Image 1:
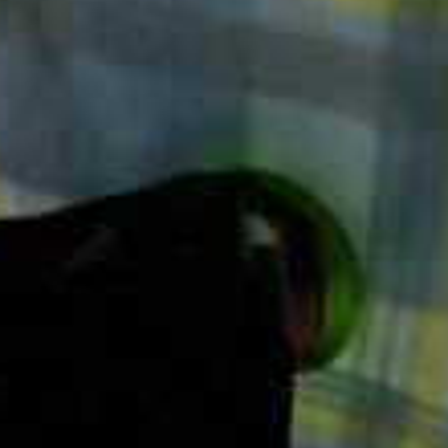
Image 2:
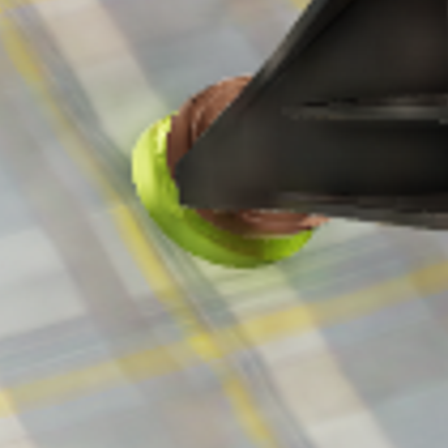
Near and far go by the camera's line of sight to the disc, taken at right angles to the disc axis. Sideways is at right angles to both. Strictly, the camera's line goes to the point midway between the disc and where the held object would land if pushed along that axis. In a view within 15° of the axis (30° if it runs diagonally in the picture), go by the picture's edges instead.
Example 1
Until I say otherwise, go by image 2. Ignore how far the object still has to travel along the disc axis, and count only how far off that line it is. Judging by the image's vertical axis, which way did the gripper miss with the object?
Up
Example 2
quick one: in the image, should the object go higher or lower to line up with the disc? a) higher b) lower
b
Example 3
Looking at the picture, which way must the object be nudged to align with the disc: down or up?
Down
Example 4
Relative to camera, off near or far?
Far
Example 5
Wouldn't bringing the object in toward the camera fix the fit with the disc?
Yes
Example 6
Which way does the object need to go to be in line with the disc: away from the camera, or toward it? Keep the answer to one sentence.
It needs to go toward the camera.
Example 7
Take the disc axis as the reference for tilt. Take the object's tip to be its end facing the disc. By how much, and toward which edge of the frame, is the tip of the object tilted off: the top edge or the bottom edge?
7.9° toward the top edge
